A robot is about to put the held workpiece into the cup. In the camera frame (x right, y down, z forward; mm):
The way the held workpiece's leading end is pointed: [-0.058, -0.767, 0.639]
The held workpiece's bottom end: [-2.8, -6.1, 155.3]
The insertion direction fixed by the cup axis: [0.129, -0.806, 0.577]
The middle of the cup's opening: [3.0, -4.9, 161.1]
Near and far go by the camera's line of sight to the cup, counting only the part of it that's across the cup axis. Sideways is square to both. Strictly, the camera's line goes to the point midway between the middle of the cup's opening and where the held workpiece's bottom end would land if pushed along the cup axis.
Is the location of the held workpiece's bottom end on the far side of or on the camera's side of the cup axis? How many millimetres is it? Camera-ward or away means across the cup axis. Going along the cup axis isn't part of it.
4.9 mm to the camera's side
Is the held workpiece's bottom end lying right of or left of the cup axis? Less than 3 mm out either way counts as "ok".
Left
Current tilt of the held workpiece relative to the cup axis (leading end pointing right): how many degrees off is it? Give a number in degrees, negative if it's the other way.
-10
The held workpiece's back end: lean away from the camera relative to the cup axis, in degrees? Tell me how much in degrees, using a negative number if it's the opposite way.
-5
